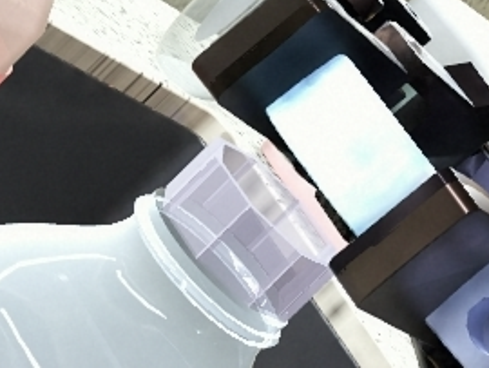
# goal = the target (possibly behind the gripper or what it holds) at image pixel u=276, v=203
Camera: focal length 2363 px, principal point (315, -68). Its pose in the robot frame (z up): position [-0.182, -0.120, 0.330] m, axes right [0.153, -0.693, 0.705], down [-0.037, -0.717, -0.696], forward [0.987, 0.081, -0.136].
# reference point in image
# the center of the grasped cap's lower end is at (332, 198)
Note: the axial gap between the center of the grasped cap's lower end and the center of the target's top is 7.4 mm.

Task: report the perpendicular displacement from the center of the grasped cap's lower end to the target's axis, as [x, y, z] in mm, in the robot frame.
[3.8, 5.1, 0.0]
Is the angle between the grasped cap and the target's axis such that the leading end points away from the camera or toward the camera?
toward
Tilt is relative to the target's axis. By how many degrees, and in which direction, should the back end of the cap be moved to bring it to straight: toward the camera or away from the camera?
9.7°, toward the camera
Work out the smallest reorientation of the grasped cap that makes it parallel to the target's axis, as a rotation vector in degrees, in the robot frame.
[-6, -10, 0]
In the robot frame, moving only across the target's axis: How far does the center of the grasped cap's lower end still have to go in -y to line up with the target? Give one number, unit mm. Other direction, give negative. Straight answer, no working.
-5.1
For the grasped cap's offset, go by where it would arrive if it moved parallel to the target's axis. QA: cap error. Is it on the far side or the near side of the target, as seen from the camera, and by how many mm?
Near side, 3.8 mm
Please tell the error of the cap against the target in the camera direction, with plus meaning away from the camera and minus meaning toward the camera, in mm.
-3.8 mm
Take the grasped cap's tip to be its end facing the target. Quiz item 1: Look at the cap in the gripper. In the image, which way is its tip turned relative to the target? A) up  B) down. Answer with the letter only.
A
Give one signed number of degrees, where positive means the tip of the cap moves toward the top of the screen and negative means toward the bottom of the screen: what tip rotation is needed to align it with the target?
-6.3
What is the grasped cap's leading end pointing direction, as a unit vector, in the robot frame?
[-0.17, 0.11, -0.98]
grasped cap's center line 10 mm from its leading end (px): (386, 156)
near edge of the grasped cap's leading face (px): (330, 203)
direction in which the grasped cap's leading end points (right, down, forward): [-0.79, 0.61, -0.02]
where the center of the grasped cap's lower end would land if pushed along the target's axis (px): (296, 232)
